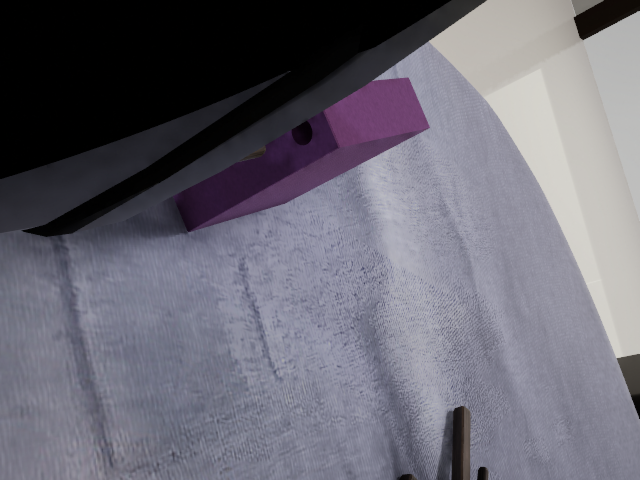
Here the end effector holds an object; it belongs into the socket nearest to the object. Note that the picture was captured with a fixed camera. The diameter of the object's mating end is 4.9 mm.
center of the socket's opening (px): x=301, y=132
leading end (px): x=261, y=148
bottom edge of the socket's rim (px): x=304, y=145
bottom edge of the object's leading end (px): x=263, y=156
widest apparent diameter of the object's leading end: 17 px
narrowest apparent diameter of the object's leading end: 11 px
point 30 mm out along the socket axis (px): x=226, y=145
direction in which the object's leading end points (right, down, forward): [0.68, -0.25, 0.69]
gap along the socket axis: 11.1 mm
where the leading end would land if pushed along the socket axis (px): x=287, y=143
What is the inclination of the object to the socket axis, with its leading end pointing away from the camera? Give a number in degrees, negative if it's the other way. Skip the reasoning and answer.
-6
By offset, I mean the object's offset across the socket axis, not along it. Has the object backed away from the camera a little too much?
Yes
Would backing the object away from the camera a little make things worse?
Yes
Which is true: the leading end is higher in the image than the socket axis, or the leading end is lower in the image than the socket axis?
lower
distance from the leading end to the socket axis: 6.5 mm
